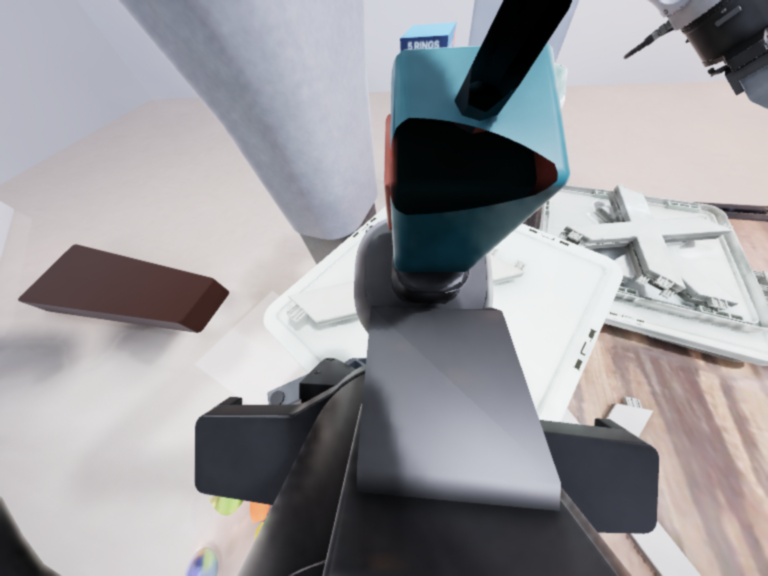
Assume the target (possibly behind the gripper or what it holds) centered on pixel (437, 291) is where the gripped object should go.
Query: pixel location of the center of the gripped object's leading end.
(405,288)
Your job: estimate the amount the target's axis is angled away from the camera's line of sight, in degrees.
32°
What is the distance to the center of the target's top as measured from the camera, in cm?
22.3 cm
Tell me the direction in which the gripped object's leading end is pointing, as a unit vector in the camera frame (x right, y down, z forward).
[0.05, 0.51, 0.86]
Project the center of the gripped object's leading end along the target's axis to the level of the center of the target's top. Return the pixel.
(406,293)
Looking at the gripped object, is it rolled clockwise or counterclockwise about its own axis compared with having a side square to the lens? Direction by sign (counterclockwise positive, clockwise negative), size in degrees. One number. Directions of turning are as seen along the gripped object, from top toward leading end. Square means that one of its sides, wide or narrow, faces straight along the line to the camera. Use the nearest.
-35
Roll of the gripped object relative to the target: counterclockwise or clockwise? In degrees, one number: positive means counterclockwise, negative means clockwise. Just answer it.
0
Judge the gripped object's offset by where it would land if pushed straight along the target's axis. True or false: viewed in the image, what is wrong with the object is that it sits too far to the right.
False
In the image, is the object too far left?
Yes
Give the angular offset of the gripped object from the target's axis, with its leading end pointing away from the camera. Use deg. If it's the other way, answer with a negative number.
+1
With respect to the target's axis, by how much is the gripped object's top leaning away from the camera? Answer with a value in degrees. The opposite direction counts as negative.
-1
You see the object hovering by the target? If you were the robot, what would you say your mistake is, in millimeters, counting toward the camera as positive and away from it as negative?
+5 mm
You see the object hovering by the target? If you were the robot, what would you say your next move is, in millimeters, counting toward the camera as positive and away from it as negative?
-5 mm
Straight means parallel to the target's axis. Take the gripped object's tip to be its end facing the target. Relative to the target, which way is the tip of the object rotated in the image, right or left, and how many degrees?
Left, 3 degrees
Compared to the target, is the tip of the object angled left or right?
Left.
